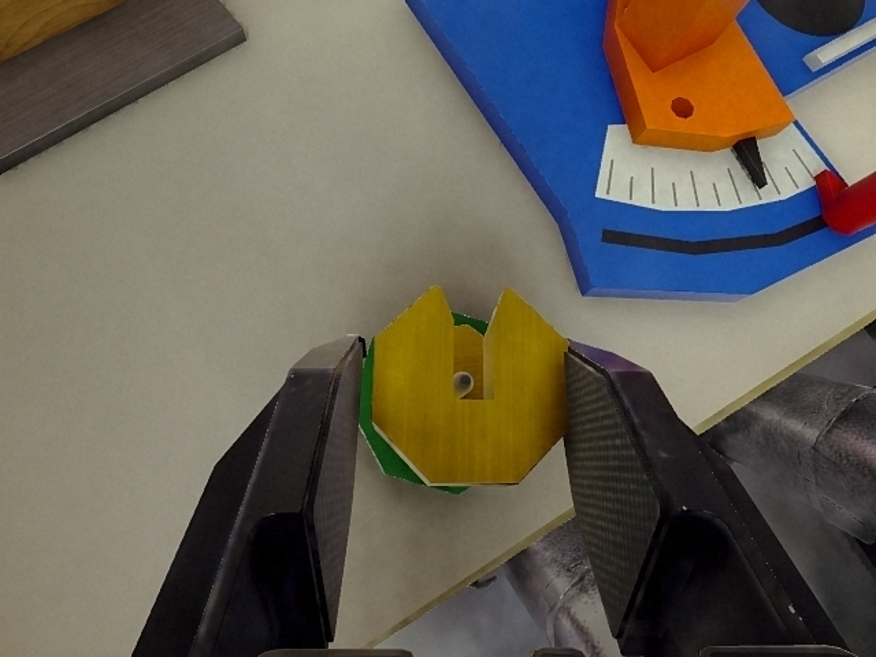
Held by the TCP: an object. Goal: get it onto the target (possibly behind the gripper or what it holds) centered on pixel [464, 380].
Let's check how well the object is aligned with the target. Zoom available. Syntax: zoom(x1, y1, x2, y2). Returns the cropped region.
zoom(310, 250, 580, 520)
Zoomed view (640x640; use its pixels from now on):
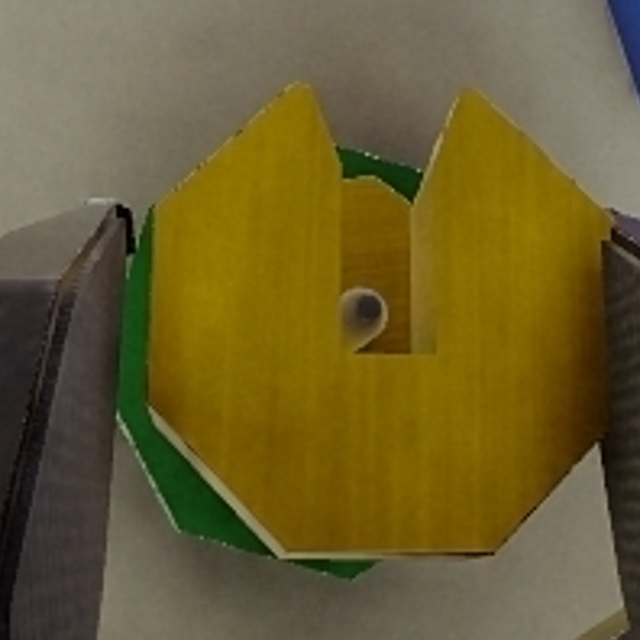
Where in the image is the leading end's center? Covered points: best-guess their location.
[369, 339]
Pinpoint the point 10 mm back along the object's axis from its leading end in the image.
[383, 314]
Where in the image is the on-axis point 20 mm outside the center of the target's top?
[407, 274]
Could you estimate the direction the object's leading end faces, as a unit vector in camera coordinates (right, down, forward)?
[-0.06, 0.31, 0.95]
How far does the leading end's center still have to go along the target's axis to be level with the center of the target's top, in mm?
Hard to tell from nearly end-on: roughly 15 to 30 mm. A look from the side would help.
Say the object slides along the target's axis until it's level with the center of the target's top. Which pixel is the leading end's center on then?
[332, 366]
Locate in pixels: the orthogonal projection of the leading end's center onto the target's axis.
[409, 273]
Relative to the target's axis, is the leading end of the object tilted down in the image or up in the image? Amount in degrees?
Down, 4 deg
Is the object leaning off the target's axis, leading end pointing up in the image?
No
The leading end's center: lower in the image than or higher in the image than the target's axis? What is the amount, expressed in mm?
Lower, 5.8 mm
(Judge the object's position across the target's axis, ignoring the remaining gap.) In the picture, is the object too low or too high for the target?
It's too low in the picture.
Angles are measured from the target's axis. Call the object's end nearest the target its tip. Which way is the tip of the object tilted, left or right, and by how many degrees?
Right, 4 degrees
